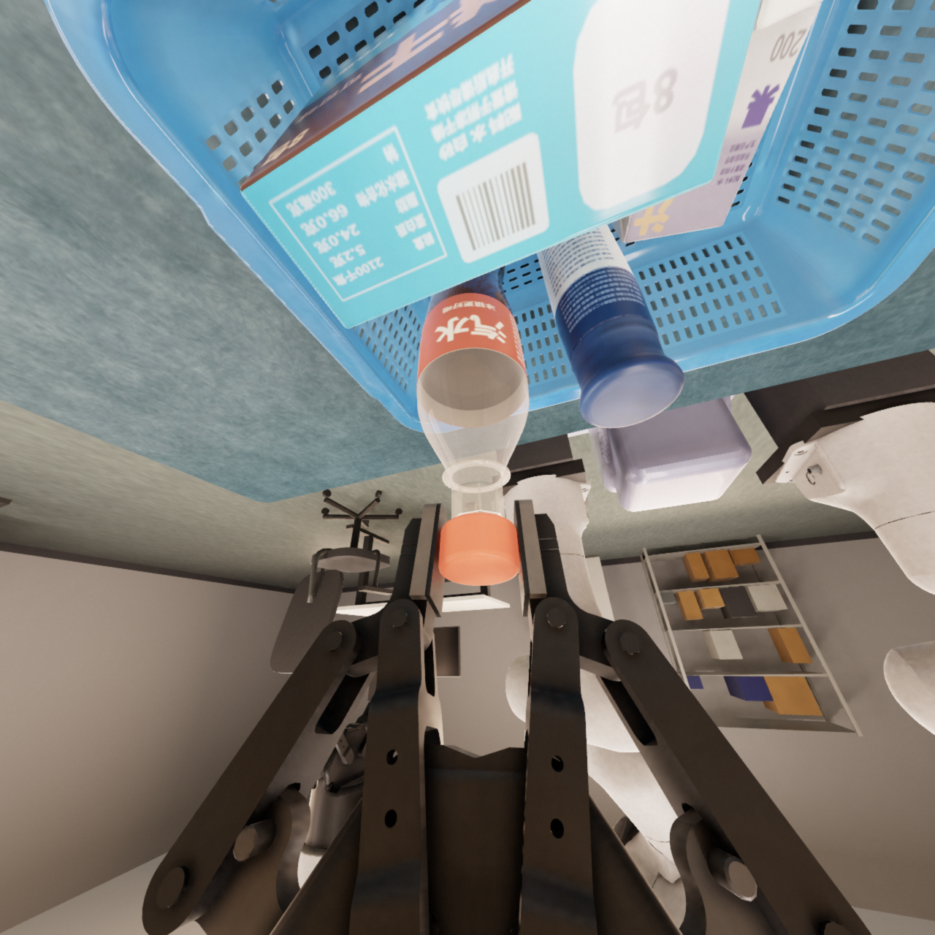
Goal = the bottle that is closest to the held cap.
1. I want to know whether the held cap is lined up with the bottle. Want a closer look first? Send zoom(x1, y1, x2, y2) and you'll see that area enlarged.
zoom(390, 450, 550, 610)
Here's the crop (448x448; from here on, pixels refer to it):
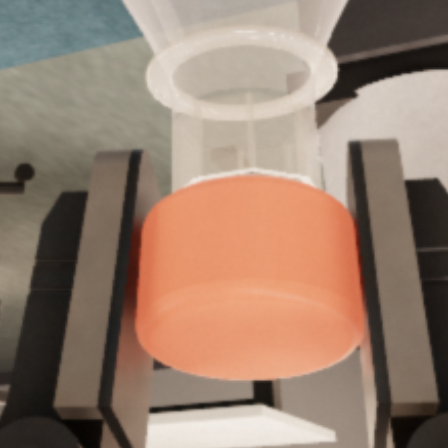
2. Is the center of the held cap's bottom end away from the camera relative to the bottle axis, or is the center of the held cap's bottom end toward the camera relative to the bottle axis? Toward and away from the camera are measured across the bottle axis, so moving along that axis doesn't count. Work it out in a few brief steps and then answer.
Leading end at [247, 226], bottle at [247, 196]
Gap along the axis ≈ 9.9 mm
Pushed straight on, it lands at [244, 160]
Its miss has a component of 35.9 px toward the camera
Scale that way ≈ 2.39 px/mm
Offset = 35.9 / 2.39 = 15.0 mm
=> Toward
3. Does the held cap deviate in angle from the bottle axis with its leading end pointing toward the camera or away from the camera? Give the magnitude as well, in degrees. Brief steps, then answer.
Leading end at [247, 226]
10 mm back along its center line: [249, 294]
If it were straight, that would be at [251, 298]
The difference has a component of 3.5 px toward the camera
At about 1.86 px/mm, that's 3.5 / 1.86 = 1.9 mm
Its tail end leans asin(1.9 / 10) = 11° that way, so its leading end points away from the camera
=> Away, 11°
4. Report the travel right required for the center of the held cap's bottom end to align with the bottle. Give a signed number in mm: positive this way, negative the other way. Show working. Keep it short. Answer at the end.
Leading end at [247, 226], bottle at [247, 196]
Gap along the axis ≈ 9.9 mm
Pushed straight on, it lands at [244, 160]
Its miss has a component of 1.4 px left
Scale that way ≈ 6.56 px/mm
Offset = 1.4 / 6.56 = 0.2 mm
=> 0.2
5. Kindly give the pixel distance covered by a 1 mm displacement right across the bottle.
6.2
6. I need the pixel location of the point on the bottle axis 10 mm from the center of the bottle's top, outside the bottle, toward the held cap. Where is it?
[251, 258]
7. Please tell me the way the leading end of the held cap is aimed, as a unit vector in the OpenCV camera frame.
[0.00, -0.76, 0.65]
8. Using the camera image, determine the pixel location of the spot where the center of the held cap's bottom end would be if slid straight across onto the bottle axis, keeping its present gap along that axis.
[251, 257]
